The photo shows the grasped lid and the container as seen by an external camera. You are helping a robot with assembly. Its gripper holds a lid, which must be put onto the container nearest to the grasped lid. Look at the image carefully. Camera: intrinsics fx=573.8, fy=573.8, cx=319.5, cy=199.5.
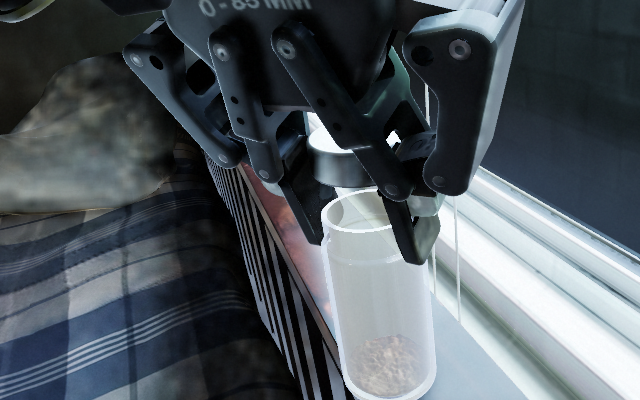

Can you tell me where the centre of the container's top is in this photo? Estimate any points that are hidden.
(368, 209)
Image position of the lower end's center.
(366, 163)
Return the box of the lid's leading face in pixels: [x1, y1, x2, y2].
[311, 142, 423, 188]
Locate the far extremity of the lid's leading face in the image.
(363, 144)
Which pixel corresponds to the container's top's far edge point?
(365, 189)
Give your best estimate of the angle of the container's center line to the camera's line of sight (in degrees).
64
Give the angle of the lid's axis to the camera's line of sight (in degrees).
67
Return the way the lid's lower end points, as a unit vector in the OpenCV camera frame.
[0.16, 0.89, 0.43]
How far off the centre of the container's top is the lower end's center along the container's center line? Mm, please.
18 mm
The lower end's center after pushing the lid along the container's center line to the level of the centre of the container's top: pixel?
(372, 203)
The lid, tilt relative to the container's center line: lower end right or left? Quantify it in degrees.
0°
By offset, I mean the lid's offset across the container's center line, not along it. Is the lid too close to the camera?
No.
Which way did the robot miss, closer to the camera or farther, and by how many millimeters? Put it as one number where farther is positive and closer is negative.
+4 mm
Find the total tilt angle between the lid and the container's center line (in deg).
1
